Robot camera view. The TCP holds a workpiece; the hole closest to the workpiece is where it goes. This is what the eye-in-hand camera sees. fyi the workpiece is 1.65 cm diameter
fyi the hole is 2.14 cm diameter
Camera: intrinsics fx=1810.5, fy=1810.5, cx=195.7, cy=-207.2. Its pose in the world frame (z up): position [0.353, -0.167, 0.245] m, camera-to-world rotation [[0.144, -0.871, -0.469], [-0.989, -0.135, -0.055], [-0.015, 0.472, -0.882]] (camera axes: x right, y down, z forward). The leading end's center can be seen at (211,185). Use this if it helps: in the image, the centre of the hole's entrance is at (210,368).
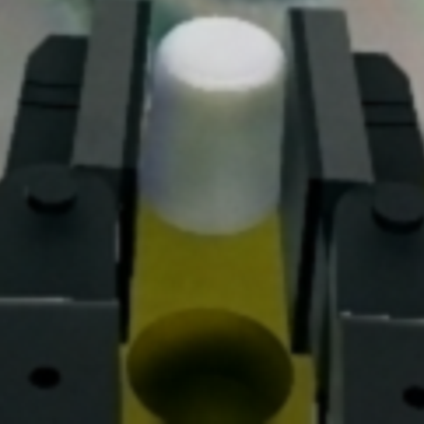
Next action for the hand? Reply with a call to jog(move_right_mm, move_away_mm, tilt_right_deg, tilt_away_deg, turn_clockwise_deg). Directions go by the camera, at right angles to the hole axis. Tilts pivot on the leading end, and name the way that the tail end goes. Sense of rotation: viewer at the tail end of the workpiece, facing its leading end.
jog(2.1, 4.0, 1, 2, 0)

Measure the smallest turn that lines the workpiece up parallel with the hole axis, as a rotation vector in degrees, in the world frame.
[0, 2, -1]

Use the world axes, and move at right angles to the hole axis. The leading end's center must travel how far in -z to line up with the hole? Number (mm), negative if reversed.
3.9

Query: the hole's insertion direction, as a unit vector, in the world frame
[-1.00, -0.07, 0.00]

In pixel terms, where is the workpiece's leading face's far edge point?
(216,139)

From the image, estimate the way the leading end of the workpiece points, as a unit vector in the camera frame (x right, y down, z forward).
[-0.05, 0.87, 0.50]

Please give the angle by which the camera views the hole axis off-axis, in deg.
44°

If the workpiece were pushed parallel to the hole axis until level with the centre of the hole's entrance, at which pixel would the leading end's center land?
(191,390)

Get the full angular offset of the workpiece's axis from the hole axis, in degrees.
2°
